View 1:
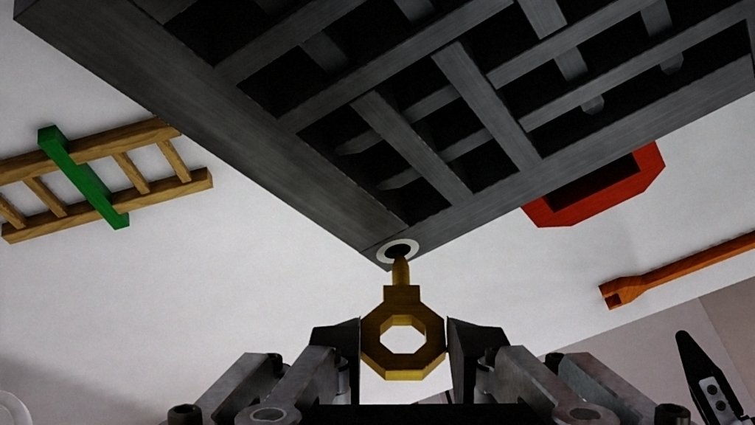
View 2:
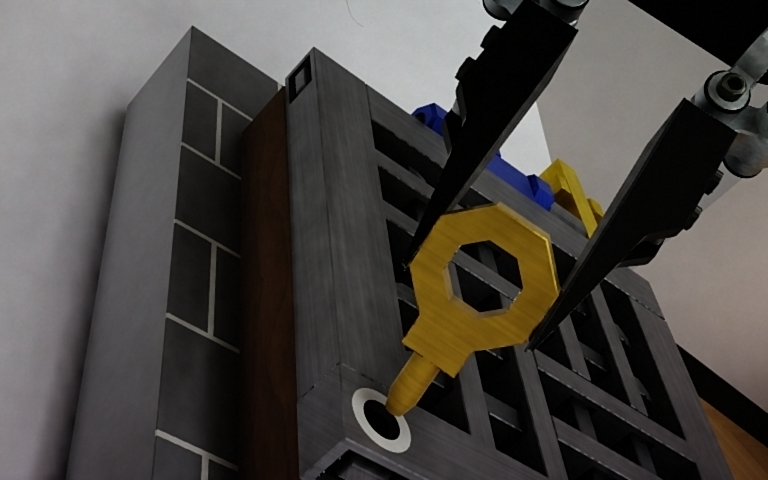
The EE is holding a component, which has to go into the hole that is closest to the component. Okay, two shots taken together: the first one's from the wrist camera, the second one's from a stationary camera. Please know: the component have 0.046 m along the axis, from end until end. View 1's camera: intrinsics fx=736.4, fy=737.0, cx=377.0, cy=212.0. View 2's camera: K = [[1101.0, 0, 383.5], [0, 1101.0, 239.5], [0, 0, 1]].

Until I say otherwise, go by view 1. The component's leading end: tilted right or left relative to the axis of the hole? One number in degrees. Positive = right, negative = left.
+11
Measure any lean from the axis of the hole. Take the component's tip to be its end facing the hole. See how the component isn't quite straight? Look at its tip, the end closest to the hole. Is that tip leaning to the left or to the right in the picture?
Right
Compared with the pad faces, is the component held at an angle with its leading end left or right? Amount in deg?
0°
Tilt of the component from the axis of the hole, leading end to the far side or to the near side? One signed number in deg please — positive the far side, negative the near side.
+12
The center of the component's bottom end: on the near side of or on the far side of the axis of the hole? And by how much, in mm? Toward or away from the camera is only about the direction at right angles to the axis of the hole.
0 mm
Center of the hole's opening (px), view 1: (397, 251)
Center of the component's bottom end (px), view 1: (400, 258)
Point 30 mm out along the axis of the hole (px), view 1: (419, 329)
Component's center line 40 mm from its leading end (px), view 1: (403, 359)
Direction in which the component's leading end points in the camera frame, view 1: [0.00, -0.72, 0.69]
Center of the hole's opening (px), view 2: (381, 419)
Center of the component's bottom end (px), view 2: (392, 411)
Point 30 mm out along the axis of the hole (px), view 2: (487, 327)
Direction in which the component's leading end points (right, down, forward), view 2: [-0.53, 0.81, 0.26]
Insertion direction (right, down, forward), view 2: [-0.65, 0.63, 0.42]
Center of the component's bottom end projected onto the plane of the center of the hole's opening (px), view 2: (382, 420)
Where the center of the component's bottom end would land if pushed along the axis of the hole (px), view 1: (398, 251)
